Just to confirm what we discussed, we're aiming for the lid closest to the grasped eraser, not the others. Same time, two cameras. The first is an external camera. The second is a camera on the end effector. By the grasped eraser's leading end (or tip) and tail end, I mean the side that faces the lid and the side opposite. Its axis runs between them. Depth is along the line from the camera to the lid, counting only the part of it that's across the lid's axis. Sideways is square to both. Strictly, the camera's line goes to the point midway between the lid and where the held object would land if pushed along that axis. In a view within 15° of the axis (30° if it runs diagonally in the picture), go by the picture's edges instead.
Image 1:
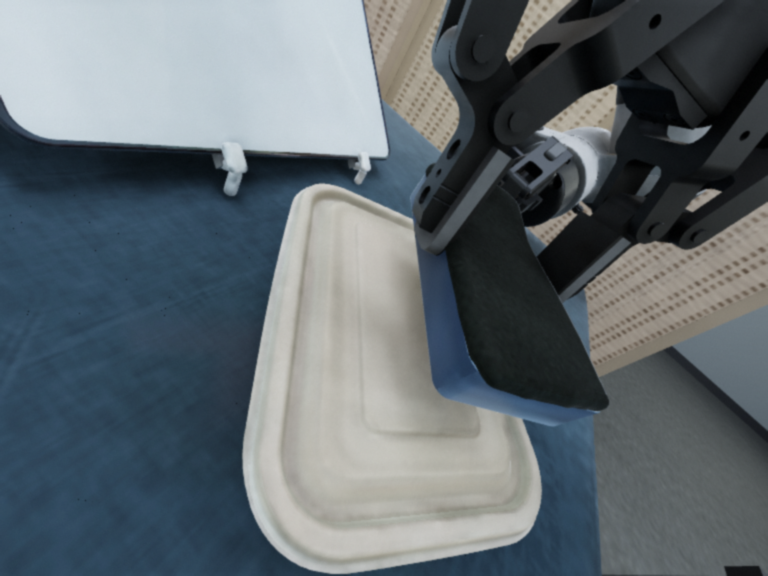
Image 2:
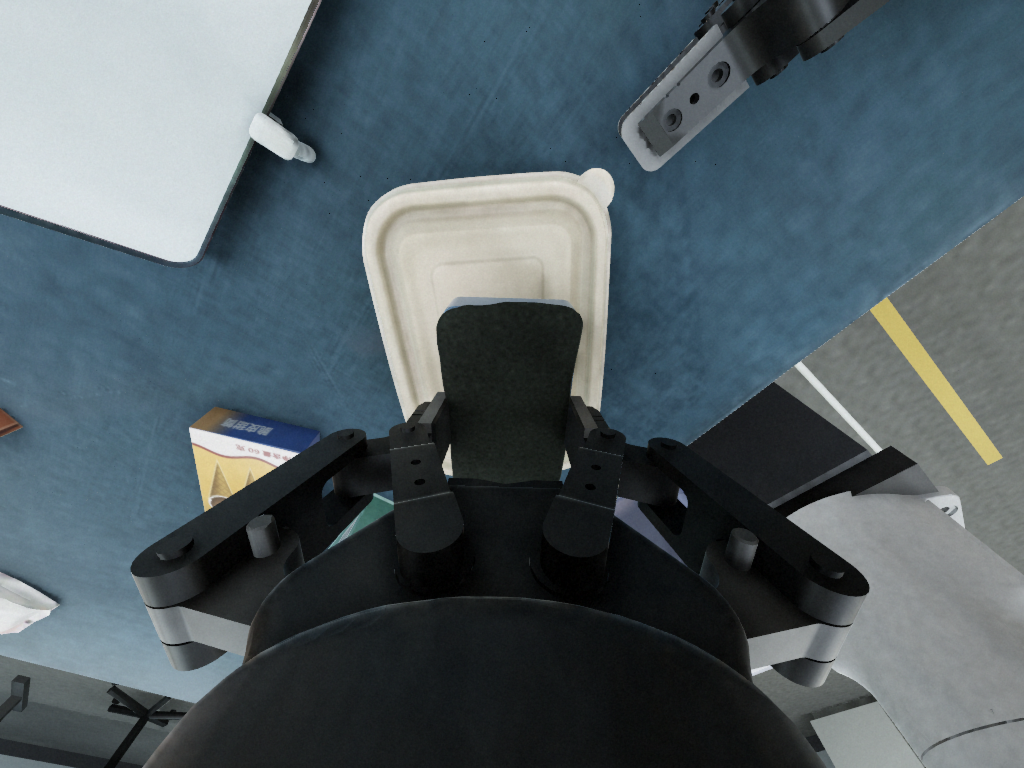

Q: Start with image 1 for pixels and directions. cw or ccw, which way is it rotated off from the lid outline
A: cw

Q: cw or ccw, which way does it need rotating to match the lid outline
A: ccw

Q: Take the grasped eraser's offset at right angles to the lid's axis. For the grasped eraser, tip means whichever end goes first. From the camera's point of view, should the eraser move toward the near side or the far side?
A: Toward the near side.

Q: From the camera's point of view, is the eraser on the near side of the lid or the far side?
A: The far side.

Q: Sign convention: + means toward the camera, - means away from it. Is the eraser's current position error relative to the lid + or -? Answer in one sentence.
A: The error is -.

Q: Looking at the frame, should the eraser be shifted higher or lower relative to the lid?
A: Higher

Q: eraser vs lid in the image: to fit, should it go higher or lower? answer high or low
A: high

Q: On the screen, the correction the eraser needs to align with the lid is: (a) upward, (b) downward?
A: (a) upward
